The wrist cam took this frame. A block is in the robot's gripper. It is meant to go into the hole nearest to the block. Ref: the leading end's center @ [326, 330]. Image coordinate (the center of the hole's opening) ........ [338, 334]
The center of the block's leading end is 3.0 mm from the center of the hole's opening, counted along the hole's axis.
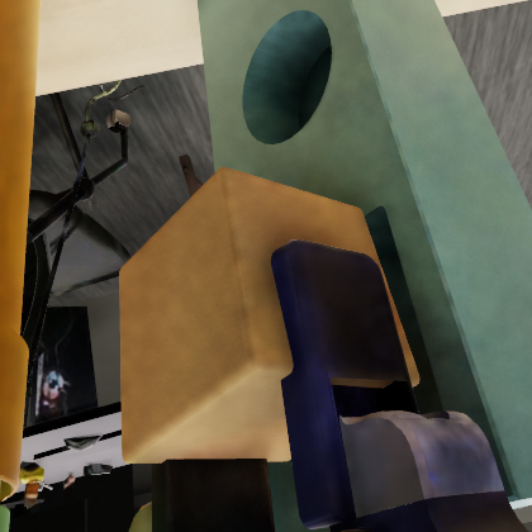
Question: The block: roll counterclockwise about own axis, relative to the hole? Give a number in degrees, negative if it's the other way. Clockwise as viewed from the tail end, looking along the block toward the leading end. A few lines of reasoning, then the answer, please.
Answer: Across its leading end, its midline runs from [306, 252] to [351, 426]
Matched to the hole, that would run from [312, 248] to [344, 429]
So it's rolled about 7° counterclockwise
So: 7
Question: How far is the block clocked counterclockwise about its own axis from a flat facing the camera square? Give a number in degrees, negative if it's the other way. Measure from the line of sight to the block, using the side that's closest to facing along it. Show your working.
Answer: Across its leading end, its midline runs from [306, 252] to [351, 426]
Square to the camera, that would run from [334, 241] to [317, 430]
So it's rolled about 30° counterclockwise
So: 30
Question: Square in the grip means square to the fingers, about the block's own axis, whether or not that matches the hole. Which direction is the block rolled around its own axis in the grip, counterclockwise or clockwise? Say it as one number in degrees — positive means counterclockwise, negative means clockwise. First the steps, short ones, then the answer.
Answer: Across its leading end, its midline runs from [306, 252] to [351, 426]
Square in the fingers, that would run from [312, 248] to [344, 429]
So it's rolled about 6° counterclockwise
So: 6
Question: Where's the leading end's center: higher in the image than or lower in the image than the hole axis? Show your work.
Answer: Leading end at [326, 330], hole at [338, 334]
Gap along the axis ≈ 3.0 mm
Pushed straight in, it lands at [337, 331]
Its miss has a component of 3.6 px up in the image
Scale that way ≈ 5.32 px/mm
Offset = 3.6 / 5.32 = 0.7 mm
So: higher
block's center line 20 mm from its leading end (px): [249, 318]
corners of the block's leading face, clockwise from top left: [256, 293], [362, 206], [425, 382], [288, 463]
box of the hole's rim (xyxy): [264, 203, 445, 468]
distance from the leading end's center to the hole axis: 0.7 mm
